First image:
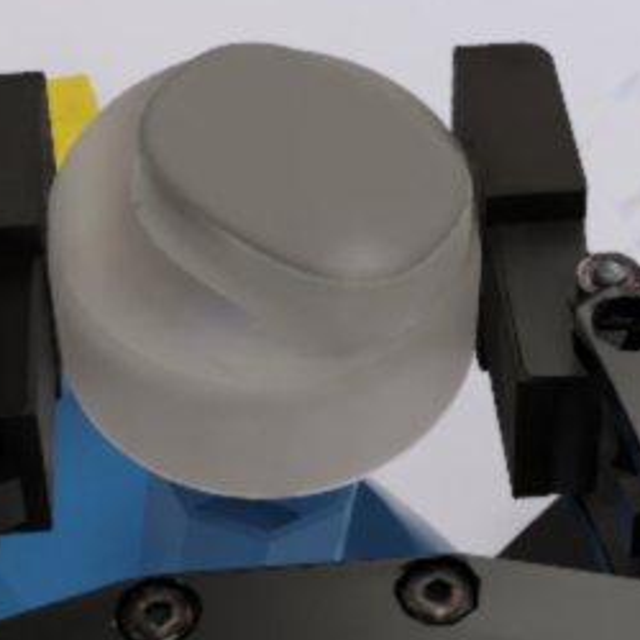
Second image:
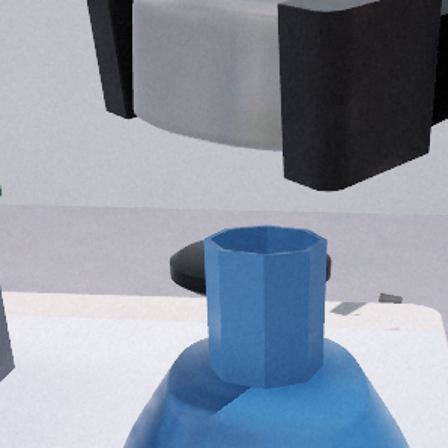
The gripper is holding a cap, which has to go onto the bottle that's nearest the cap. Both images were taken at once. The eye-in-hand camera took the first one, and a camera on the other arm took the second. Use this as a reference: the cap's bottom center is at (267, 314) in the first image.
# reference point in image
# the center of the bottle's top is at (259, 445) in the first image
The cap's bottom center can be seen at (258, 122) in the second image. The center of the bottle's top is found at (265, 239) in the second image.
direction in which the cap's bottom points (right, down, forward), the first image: [0.02, 0.72, 0.69]

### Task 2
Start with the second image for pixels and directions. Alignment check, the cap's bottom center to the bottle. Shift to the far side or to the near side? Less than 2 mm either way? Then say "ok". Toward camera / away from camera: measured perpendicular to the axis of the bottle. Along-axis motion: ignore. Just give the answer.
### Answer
ok
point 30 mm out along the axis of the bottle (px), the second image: (263, 4)
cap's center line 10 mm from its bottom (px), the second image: (264, 39)

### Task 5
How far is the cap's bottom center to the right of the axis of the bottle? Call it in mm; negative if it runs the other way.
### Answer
-0.8

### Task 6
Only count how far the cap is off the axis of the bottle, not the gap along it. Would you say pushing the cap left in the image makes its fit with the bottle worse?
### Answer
Yes
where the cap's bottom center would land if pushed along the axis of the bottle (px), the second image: (259, 242)

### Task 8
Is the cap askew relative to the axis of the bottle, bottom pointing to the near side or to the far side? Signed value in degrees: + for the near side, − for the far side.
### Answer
-4
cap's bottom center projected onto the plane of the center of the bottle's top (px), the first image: (250, 428)

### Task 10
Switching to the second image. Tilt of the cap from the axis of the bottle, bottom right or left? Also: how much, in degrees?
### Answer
left, 5 deg

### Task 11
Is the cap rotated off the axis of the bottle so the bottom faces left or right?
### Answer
left
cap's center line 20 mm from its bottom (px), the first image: (261, 155)
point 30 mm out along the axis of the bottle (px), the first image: (294, 220)
